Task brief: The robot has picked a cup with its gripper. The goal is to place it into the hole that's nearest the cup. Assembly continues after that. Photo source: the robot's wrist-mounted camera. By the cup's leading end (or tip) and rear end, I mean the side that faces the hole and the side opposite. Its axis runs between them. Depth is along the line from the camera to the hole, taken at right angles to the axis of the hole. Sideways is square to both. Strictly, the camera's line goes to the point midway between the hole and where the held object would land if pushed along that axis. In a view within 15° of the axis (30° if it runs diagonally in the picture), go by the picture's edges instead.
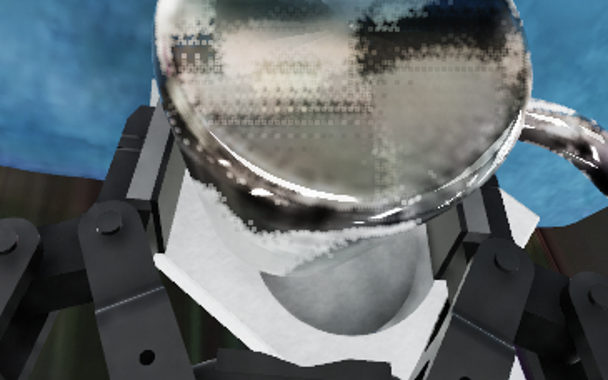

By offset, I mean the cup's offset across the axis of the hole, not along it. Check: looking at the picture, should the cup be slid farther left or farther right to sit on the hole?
Farther right
